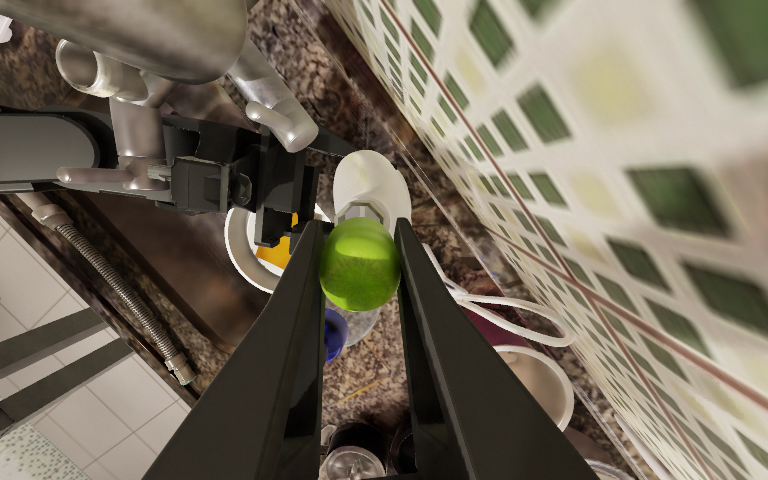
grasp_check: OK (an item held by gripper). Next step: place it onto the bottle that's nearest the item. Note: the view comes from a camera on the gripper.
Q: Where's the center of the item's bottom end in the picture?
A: (360, 249)
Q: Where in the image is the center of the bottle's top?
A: (358, 227)
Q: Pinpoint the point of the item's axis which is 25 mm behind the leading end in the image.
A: (360, 277)
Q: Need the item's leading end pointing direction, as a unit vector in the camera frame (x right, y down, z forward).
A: [-0.09, -0.29, 0.95]
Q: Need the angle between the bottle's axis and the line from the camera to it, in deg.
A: 15°
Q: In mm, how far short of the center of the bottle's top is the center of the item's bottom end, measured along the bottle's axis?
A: Unclear when looking along the axis: roughly 1 to 12 mm. A look from the side would help.
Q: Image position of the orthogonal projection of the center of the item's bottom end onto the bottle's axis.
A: (356, 229)
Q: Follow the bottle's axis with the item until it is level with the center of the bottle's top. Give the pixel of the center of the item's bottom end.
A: (362, 246)
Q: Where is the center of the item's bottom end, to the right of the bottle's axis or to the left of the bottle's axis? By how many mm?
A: Right, 1 mm
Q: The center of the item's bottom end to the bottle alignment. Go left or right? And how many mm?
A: Left, 1 mm
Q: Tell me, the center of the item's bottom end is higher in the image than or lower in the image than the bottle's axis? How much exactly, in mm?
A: Lower, 8 mm
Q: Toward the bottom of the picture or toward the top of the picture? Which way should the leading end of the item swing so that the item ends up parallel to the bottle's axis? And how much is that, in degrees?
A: Down, 4°
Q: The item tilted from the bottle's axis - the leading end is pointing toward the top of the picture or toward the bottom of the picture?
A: Up
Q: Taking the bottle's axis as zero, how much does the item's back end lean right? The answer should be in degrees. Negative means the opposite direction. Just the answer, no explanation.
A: 11
